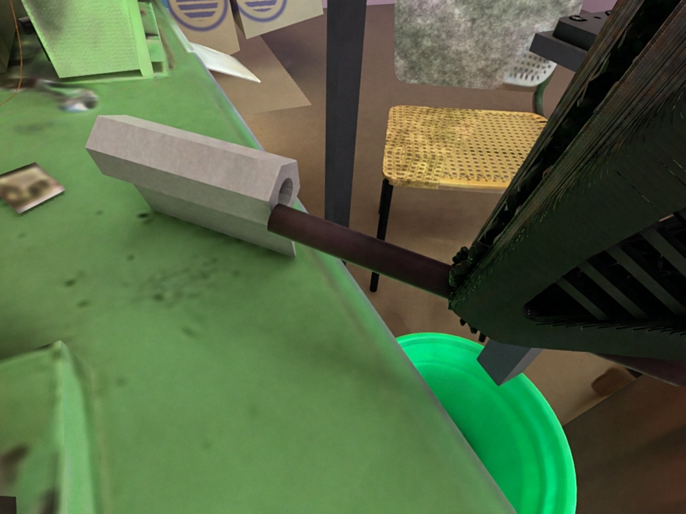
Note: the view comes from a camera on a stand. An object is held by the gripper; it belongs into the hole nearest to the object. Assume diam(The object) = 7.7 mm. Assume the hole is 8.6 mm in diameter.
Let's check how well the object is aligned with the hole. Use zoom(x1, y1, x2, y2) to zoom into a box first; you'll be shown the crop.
zoom(220, 140, 430, 350)
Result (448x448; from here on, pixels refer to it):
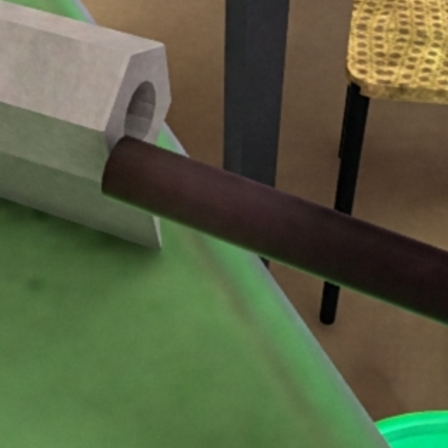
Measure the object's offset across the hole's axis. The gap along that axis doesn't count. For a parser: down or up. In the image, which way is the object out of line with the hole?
down
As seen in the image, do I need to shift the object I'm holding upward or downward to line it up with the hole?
upward
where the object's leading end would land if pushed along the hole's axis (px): (102, 161)
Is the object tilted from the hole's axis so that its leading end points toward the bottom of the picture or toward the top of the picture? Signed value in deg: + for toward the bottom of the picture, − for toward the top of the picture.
-3
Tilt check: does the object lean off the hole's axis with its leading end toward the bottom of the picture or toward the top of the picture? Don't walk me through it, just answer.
up
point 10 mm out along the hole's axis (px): (215, 136)
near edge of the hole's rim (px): (126, 109)
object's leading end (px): (117, 166)
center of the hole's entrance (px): (140, 114)
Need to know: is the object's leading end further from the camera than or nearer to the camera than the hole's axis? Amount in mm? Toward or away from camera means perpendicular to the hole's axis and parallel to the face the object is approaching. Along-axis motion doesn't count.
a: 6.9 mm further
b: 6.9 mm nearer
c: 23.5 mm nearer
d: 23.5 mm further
b
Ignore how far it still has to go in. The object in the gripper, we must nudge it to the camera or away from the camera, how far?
Away from the camera, 6.9 mm.
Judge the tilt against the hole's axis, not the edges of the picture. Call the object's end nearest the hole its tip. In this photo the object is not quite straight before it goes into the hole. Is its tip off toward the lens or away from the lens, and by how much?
Toward the lens, 3°
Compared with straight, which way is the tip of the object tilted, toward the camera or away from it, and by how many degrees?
Toward the camera, 3°
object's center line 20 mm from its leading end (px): (280, 226)
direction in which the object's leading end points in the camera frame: [-0.93, -0.35, 0.15]
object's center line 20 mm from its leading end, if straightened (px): (281, 216)
